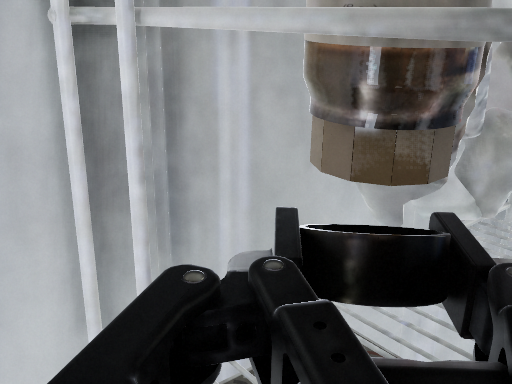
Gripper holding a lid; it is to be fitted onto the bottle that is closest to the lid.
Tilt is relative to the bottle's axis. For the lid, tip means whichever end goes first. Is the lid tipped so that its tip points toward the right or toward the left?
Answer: Its tip points toward the left.
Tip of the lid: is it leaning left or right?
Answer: Left.
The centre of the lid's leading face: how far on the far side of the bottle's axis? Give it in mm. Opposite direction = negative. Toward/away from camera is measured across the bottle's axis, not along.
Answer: -0.1
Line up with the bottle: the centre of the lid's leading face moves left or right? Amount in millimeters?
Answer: left, 0.1 mm
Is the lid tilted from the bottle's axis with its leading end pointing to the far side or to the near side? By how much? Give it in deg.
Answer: far side, 19 deg
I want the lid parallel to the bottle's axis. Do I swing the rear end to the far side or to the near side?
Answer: far side
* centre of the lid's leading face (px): (372, 229)
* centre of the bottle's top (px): (378, 164)
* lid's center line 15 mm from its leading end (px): (370, 279)
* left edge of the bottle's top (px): (311, 159)
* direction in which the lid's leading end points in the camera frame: [0.04, -1.00, 0.00]
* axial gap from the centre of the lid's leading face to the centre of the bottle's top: 20.0 mm
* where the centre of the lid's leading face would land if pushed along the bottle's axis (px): (378, 164)
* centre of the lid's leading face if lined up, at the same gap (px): (371, 228)
